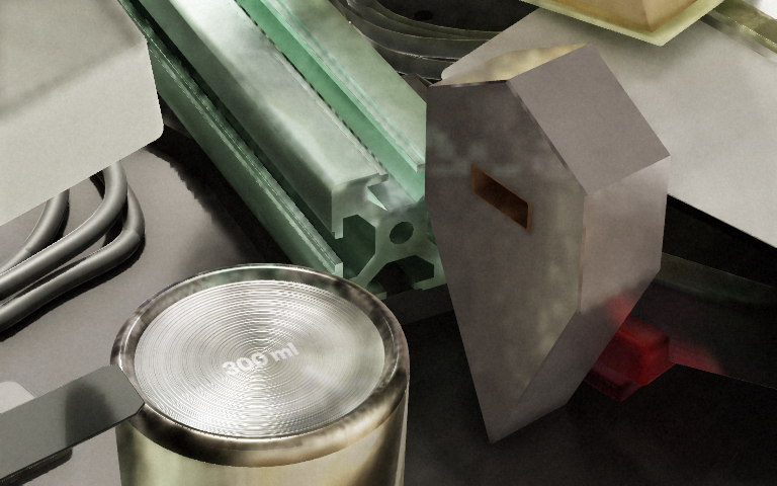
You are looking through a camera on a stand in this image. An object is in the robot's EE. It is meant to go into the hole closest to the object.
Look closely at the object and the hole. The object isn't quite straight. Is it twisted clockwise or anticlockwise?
clockwise
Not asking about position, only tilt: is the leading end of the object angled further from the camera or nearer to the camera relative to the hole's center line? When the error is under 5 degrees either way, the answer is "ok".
ok
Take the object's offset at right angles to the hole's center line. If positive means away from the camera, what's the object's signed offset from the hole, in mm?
-5 mm
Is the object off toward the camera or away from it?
toward
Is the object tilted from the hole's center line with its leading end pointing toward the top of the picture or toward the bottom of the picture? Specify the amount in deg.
Up, 1 degree
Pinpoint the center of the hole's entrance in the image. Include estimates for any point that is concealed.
(500, 197)
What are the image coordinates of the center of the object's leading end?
(131, 384)
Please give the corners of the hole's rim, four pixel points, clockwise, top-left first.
(474, 166), (528, 203), (526, 229), (473, 192)
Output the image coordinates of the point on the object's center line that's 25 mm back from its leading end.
(24, 438)
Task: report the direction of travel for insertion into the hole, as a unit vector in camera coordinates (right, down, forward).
[0.78, -0.37, 0.51]
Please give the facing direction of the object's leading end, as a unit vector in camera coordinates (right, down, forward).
[0.78, -0.39, 0.49]
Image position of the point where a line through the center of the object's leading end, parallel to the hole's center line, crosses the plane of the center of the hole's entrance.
(515, 201)
